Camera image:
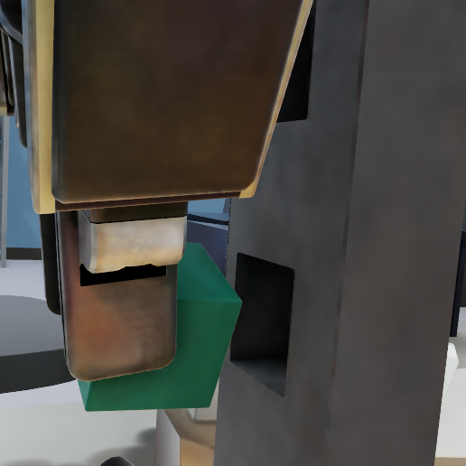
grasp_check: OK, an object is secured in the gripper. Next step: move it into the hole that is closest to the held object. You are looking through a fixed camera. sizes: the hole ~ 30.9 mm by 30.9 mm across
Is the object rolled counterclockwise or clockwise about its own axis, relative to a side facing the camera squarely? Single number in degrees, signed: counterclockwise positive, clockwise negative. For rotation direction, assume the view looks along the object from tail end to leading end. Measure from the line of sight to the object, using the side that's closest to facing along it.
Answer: -32
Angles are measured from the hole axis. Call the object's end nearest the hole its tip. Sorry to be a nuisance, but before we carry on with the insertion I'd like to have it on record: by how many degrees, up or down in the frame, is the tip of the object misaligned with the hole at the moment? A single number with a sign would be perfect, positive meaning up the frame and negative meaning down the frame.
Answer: -4°
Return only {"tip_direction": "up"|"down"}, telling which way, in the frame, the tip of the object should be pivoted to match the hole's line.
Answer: {"tip_direction": "up"}
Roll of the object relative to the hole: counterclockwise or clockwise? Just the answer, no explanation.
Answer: clockwise
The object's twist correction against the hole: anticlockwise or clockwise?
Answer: The twist correction is anticlockwise.
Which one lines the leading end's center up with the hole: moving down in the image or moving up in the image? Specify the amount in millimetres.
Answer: up, 0.1 mm
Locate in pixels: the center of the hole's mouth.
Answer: [259, 319]
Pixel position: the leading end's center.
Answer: [205, 322]
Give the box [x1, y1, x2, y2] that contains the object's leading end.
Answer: [175, 242, 244, 409]
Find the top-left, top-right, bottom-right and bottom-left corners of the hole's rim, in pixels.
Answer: [237, 251], [294, 269], [284, 398], [229, 361]
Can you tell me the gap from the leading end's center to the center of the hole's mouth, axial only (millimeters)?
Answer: 14.8 mm
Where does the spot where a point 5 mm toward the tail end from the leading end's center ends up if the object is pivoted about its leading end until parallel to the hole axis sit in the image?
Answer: [186, 323]
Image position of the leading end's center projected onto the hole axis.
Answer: [205, 321]
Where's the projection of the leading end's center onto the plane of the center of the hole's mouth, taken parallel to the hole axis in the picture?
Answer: [259, 320]
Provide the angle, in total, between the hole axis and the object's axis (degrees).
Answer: 4 degrees
